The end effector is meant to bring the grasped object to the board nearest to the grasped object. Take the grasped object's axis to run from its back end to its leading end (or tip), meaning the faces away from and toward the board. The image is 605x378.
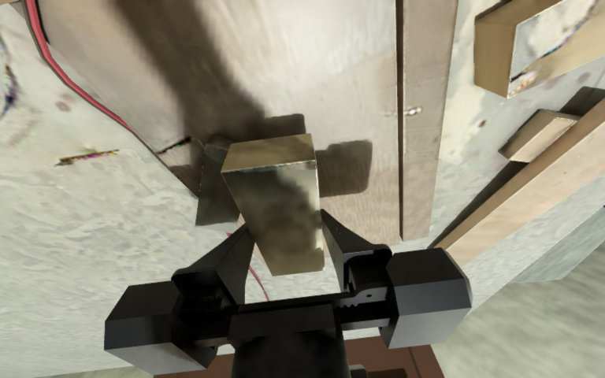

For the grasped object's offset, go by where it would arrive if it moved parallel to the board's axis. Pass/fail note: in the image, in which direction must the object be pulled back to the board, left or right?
Right
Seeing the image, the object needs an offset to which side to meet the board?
The right
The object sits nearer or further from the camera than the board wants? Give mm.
Further, 9 mm.
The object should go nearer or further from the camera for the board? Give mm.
Nearer, 9 mm.
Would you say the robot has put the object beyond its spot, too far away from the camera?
Yes
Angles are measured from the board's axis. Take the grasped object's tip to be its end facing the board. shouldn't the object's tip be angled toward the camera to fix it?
no
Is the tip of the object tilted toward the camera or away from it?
toward
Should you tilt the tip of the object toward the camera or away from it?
away
